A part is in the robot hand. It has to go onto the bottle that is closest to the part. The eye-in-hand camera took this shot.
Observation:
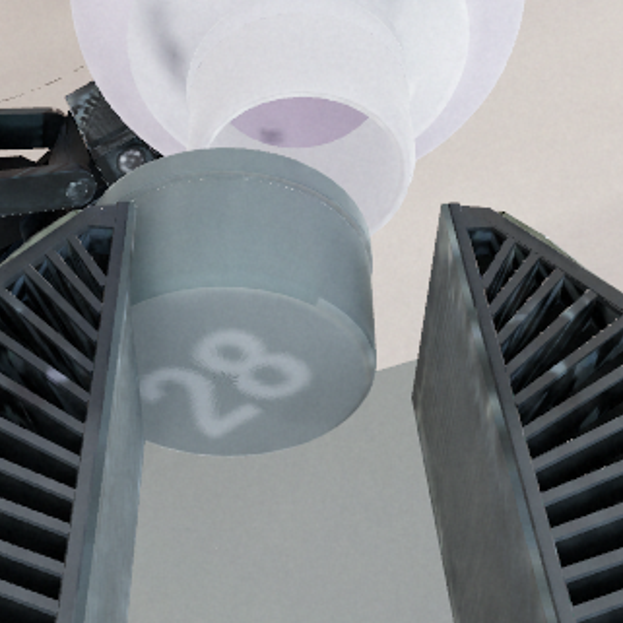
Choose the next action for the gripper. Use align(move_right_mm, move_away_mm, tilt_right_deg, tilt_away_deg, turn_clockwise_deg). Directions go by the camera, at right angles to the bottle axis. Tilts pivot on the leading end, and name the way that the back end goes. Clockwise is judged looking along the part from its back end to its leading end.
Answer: align(8.0, -3.7, -1, -5, 0)
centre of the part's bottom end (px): (226, 248)
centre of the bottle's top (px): (300, 177)
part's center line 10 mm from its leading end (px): (225, 322)
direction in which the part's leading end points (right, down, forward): [0.03, -0.71, 0.71]
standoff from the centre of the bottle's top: 7.6 mm
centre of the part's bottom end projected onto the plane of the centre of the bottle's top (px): (228, 202)
